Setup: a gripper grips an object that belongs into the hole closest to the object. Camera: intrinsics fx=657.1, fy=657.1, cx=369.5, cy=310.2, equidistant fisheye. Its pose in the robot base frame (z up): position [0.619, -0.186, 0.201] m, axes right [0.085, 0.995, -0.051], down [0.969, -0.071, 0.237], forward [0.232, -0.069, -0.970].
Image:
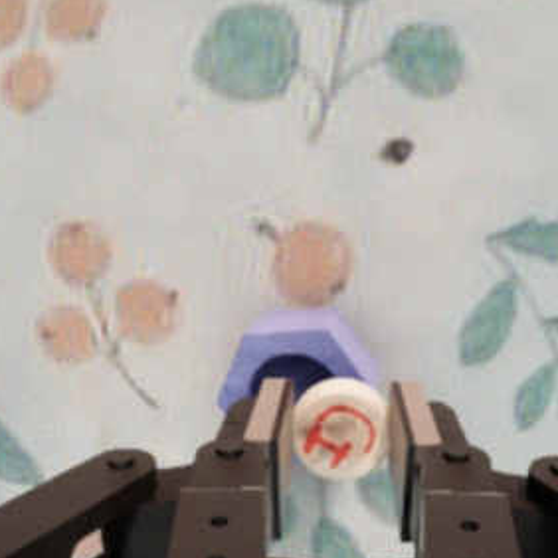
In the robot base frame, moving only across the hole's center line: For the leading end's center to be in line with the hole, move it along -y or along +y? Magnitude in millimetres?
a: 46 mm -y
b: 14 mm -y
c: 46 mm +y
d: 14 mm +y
b
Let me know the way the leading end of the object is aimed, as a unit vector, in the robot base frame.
[-0.01, -0.08, -1.00]
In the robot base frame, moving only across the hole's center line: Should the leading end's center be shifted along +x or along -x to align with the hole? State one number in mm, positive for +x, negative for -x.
-2
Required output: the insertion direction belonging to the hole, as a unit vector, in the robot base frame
[0.00, 0.00, -1.00]
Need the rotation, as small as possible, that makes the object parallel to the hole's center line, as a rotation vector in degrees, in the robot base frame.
[5, -1, 0]
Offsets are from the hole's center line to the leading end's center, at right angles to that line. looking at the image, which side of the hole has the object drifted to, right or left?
right
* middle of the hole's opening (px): (294, 399)
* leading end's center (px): (341, 421)
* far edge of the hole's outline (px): (281, 440)
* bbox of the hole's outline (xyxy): [247, 353, 342, 443]
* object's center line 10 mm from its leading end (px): (341, 438)
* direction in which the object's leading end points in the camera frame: [-0.03, -0.24, 0.97]
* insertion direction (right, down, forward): [0.05, -0.24, 0.97]
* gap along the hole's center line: 12 mm
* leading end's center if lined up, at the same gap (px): (286, 418)
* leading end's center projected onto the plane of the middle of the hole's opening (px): (346, 402)
